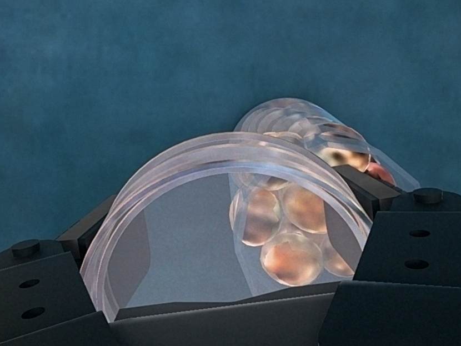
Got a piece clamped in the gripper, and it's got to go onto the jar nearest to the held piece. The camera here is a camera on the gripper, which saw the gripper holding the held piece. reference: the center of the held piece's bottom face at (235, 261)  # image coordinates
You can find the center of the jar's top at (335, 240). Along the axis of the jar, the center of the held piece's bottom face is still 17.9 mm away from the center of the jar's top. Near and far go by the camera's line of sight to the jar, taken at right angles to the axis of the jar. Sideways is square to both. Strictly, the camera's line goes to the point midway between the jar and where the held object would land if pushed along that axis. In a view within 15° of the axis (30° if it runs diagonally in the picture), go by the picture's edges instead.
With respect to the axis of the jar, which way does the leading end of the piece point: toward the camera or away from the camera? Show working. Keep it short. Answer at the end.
If it were straight, the piece would be seen about 23° from end-on
It's seen about 29° from end-on
Its back end leans 29 - 23 = 6° away from the camera, so its leading end points toward the camera
Answer: toward

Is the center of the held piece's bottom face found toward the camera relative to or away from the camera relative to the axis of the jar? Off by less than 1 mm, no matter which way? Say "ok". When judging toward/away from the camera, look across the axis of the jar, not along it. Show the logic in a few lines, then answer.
Leading end at (235, 261), jar at (335, 240)
Gap along the axis ≈ 17.9 mm
Pushed straight on, it lands at (232, 231)
Its miss has a component of 45.8 px toward the camera
Scale that way ≈ 3.94 px/mm
Offset = 45.8 / 3.94 = 11.6 mm
Answer: toward
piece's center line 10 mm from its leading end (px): (238, 288)
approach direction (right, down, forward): [-0.02, -0.13, 0.99]
